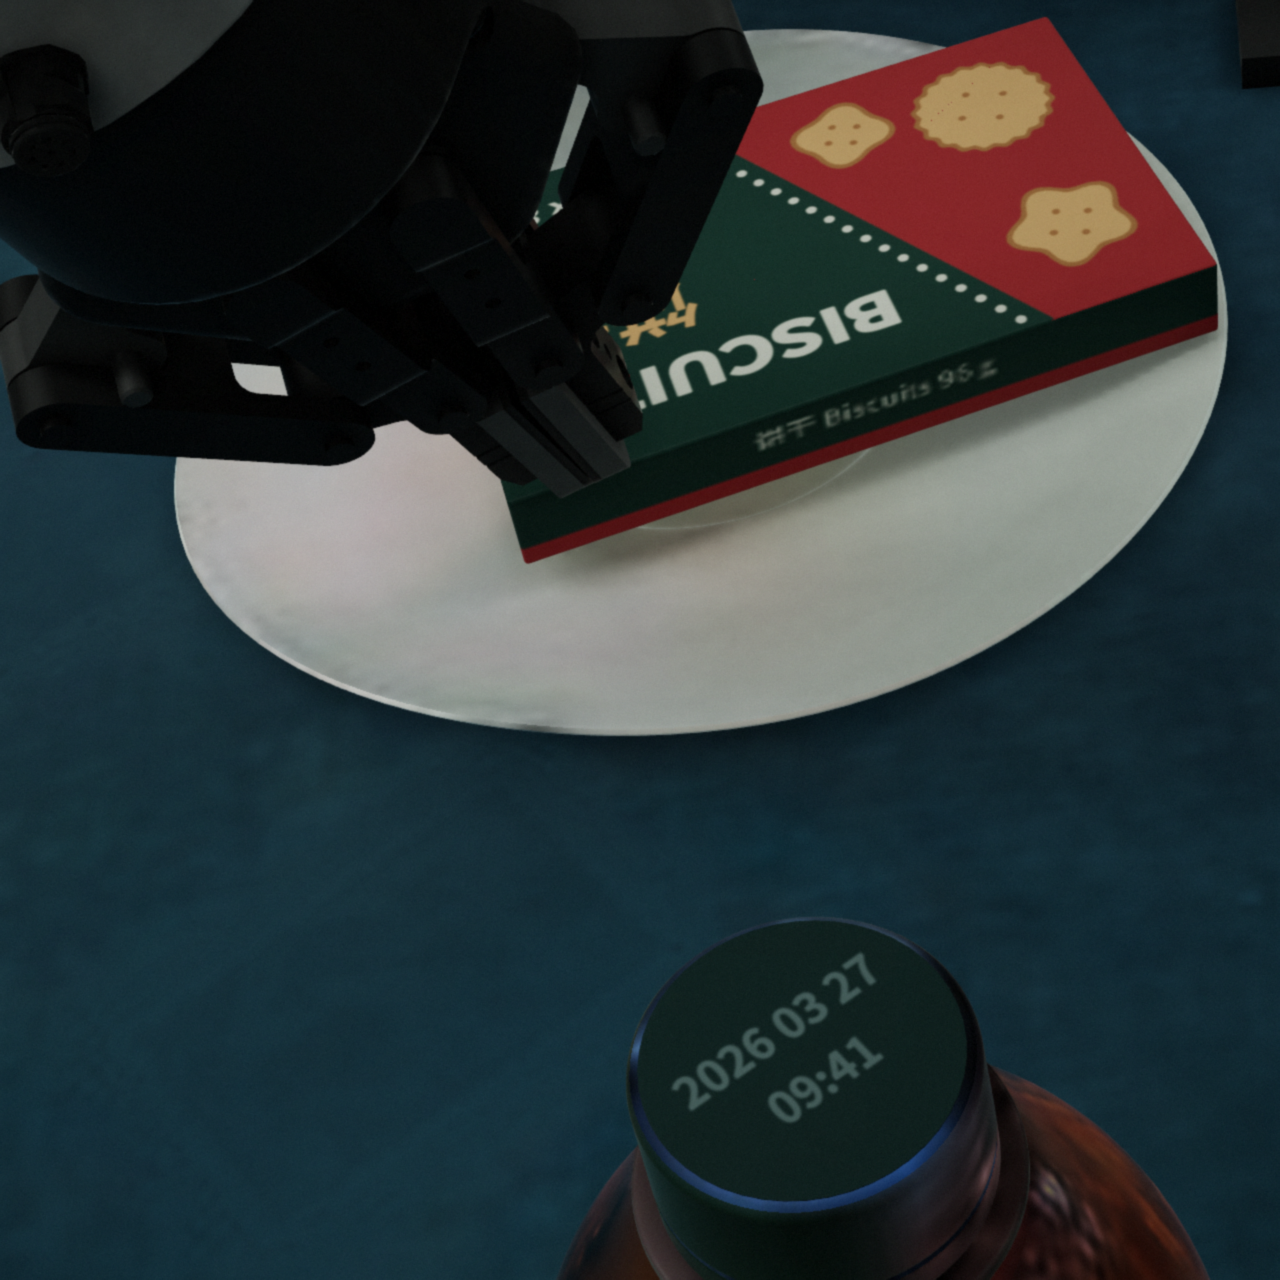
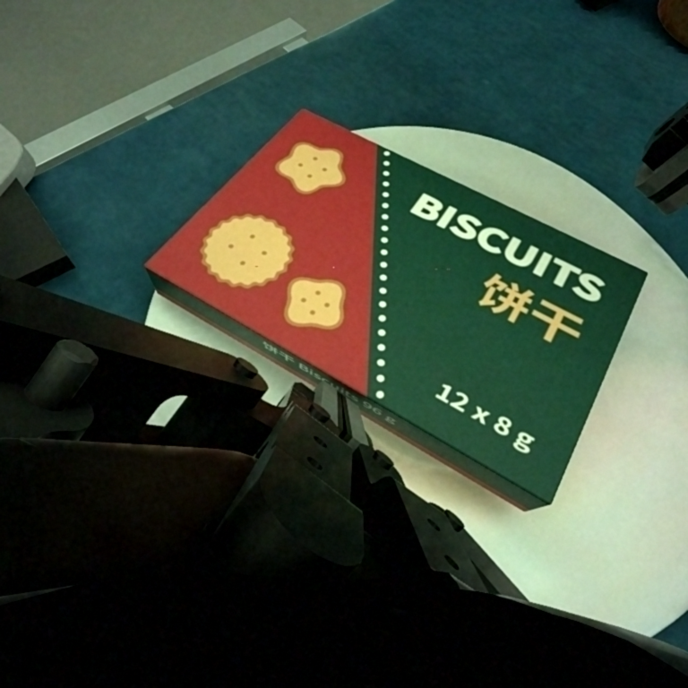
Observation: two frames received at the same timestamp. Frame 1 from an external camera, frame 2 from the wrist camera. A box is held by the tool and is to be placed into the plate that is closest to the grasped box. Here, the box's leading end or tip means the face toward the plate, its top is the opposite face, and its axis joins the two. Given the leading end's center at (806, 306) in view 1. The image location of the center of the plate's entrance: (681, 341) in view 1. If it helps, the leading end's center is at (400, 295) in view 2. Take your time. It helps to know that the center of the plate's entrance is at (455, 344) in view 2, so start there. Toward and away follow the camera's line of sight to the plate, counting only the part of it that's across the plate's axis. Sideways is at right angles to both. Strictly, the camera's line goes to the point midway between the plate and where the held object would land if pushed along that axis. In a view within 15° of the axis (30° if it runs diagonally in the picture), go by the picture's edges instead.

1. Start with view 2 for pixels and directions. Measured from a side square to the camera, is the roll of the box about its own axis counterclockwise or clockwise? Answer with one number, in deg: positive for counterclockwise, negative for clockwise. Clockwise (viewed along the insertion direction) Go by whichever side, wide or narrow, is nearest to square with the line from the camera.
-10

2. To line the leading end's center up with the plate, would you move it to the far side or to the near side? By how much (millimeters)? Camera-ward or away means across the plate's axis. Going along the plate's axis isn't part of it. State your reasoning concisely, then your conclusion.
View 2: leading end at (400, 295), plate at (455, 344)
View 1: leading end at (806, 306), plate at (681, 341)
Let g be the gap along the axis, d the offset away from view 2's camera, and s the offset to the right in view 2
s ≈ -25.8 mm
In view 2 it looks 3.3 mm out along the axis: 0.51 g + 0.85 d + 0.12 s = 3.3
In view 1 it looks 1.3 mm out along the axis: 0.77 g - 0.63 d - 0.11 s = 1.3
Solving: g = 2.8 mm, d = 5.9 mm
Answer: near side, 5.9 mm

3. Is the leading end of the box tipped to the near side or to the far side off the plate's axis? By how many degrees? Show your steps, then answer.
Leading end at (400, 295)
10 mm back along its center line: (405, 280)
If it were straight, that would be at (405, 280)
The difference has a component of 0.3 px to the far side
At about 2.42 px/mm, that's 0.3 / 2.42 = 0.1 mm
Its top leans asin(0.1 / 10) = 1° that way, so its leading end points to the near side
Answer: near side, 1°
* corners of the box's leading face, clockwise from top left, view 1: (426, 276), (1050, 80), (1231, 339), (529, 565)
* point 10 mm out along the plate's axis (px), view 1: (673, 304)
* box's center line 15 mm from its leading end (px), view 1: (797, 249)
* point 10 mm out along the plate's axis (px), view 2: (464, 331)
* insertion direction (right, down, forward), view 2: [-0.09, 0.42, 0.90]
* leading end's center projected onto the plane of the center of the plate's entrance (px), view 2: (398, 299)
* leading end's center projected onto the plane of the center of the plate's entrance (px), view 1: (808, 316)
